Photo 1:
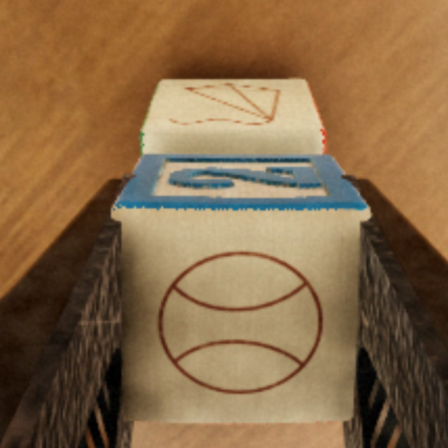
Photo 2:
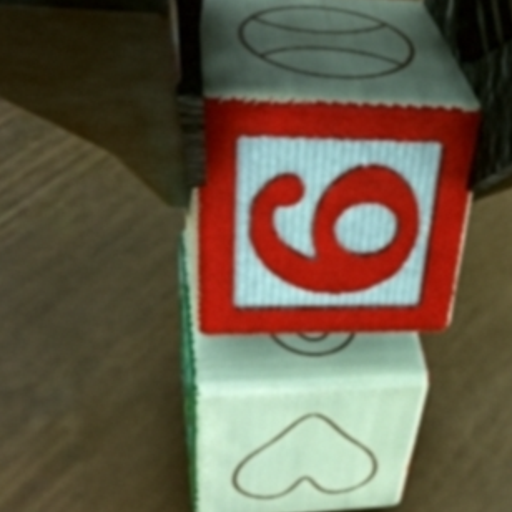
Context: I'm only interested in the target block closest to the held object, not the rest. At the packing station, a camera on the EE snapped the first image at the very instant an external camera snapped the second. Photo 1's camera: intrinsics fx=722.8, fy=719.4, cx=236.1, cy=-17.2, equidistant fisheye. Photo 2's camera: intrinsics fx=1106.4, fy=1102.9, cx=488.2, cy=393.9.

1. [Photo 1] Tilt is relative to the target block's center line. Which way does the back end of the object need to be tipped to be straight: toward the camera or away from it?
The back end needs to be tipped away from the camera.

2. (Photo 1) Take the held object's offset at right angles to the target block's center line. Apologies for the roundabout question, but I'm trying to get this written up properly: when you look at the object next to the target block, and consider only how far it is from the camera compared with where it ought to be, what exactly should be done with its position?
Move it closer to the camera
